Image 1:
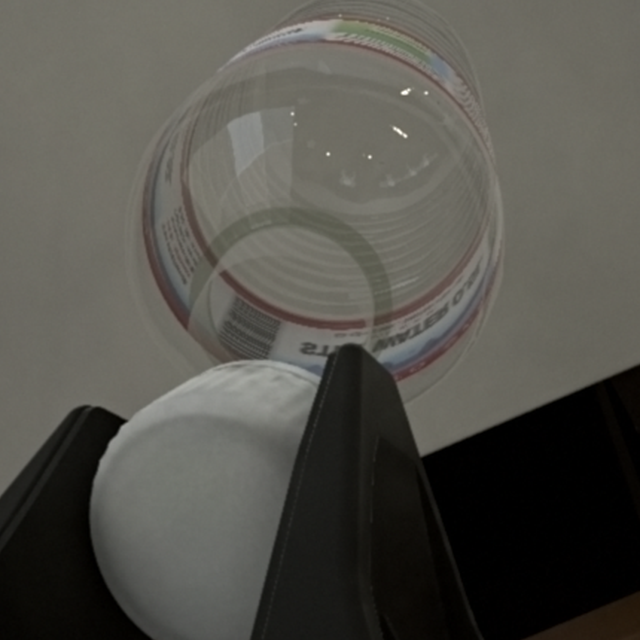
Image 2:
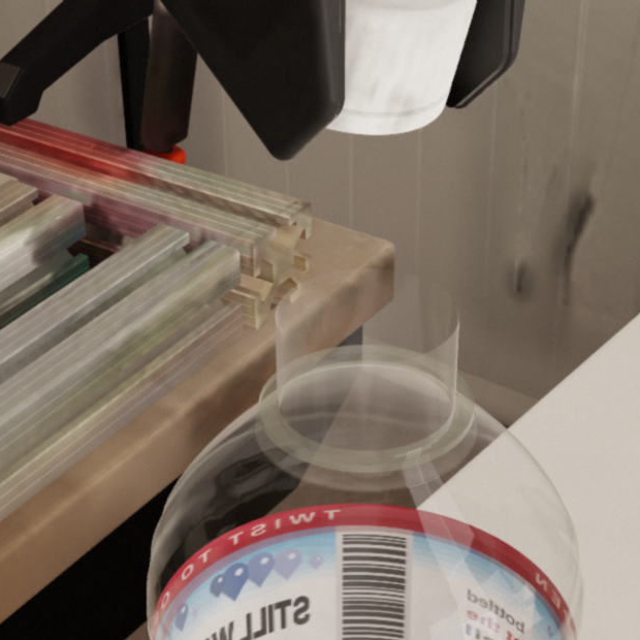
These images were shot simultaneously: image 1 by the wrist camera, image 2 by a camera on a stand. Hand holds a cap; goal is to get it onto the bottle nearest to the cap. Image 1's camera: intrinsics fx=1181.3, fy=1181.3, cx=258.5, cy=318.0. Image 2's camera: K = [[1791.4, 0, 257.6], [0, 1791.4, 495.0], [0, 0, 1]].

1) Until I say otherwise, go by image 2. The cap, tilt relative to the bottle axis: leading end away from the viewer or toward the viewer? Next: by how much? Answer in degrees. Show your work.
If it were straight, the cap would be seen about 67° from end-on
It's seen about 62° from end-on
Its rear end leans 67 - 62 = 5° toward the viewer, so its leading end points away from the viewer
Answer: 5° away

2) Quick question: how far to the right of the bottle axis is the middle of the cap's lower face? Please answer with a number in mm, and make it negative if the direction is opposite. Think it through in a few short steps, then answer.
Leading end at (334, 69), bottle at (366, 400)
Gap along the axis ≈ 47.3 mm
Pushed straight on, it lands at (336, 391)
Its miss has a component of 29.2 px to the left
Scale that way ≈ 7.26 px/mm
Offset = 29.2 / 7.26 = 4.0 mm
Answer: -4.0

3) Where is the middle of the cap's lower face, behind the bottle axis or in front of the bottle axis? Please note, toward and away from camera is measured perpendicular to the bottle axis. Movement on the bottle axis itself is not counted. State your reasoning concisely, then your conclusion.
Image 2: leading end at (334, 69), bottle at (366, 400)
Image 1: leading end at (263, 490), bottle at (289, 308)
Let g be the gap along the axis, d the offset away from image 2's camera, and s the offset to the right in image 2
s ≈ -4.0 mm
In image 2 it looks 40.4 mm out along the axis: 0.83 g + 0.56 d + 0.01 s = 40.4
In image 1 it looks 19.4 mm out along the axis: 0.36 g + 0.92 d - 0.13 s = 19.4
Solving: g = 47.4 mm, d = 2.0 mm
Answer: Behind
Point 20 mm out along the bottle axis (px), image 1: (271, 361)
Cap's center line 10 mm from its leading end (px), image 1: (231, 519)
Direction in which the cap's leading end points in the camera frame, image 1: [0.32, -0.16, 0.93]
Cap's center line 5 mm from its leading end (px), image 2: (344, 33)
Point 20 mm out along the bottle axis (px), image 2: (366, 272)
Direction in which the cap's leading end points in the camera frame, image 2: [-0.21, 0.72, 0.66]
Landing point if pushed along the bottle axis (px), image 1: (308, 332)
